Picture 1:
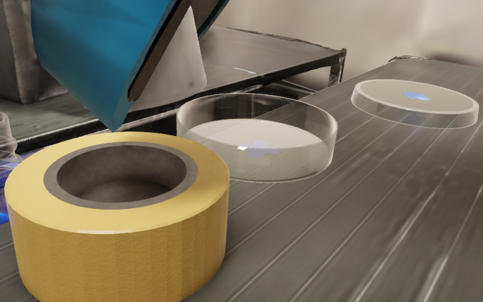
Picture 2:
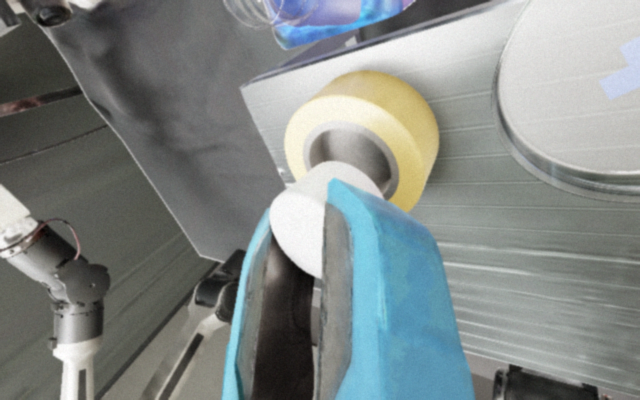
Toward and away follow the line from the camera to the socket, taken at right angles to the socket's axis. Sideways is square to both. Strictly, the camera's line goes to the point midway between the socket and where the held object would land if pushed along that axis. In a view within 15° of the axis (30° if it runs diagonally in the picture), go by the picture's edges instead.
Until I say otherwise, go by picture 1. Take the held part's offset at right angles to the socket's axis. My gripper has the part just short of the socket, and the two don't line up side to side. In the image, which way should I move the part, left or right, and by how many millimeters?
Left, 8.4 mm
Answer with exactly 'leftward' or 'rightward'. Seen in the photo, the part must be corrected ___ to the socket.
leftward
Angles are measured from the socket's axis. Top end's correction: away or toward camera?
toward
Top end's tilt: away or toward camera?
away
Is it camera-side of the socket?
No.
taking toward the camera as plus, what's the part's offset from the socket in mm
-4.5 mm
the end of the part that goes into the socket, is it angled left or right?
right
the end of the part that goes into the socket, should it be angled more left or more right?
left
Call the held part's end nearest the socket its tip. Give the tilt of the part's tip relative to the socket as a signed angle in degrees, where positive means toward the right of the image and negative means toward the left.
+10.5°
